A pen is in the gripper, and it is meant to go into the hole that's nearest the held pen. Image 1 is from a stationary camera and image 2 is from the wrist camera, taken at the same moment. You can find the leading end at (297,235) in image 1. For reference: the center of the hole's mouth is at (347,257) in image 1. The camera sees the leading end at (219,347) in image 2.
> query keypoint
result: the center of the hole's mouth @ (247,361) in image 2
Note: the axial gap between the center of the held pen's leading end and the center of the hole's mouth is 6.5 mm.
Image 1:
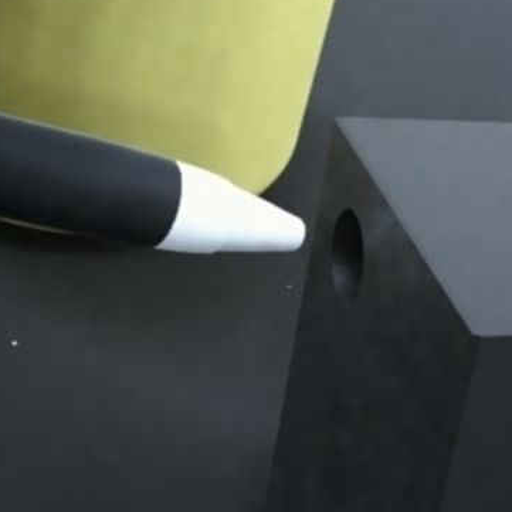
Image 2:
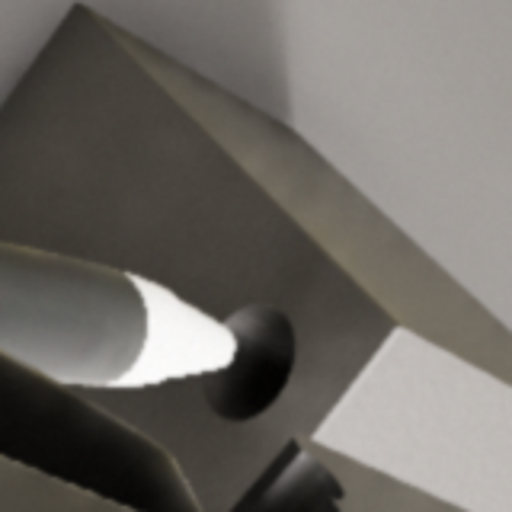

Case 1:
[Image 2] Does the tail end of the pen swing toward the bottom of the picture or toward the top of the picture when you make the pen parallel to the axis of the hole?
Up

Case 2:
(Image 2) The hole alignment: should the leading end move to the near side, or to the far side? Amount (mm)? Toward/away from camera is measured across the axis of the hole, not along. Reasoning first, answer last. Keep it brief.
Image 2: leading end at (219,347), hole at (247,361)
Image 1: leading end at (297,235), hole at (347,257)
Let g be the gap along the axis, d the offset away from image 2's camera, and s the offset downward in image 2
s ≈ 0.0 mm
In image 2 it looks 3.0 mm out along the axis: 0.73 g + 0.68 d = 3.0
In image 1 it looks -2.6 mm across the axis (down is positive): 0.97 d + 0.24 s = -2.6
Solving: g = 6.6 mm, d = -2.7 mm
Answer: 2.7 mm to the far side

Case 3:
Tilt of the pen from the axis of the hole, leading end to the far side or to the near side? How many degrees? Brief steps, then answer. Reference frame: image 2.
Leading end at (219,347)
20 mm back along its center line: (90,324)
If it were straight, that would be at (69,272)
The difference has a component of 33.5 px to the near side
At about 6.93 px/mm, that's 33.5 / 6.93 = 4.8 mm
Its tail end leans asin(4.8 / 20) = 14° that way, so its leading end points to the far side
Answer: 14° to the far side
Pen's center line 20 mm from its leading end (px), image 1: (147,199)
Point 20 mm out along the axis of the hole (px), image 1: (185,257)
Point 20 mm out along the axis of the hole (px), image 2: (103,289)
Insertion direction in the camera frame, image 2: [0.76, 0.43, 0.48]
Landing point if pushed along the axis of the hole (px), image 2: (265,370)
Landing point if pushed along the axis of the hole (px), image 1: (348,235)

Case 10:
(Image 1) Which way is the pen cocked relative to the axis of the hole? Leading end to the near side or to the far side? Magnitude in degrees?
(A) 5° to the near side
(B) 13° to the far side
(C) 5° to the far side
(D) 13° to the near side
B
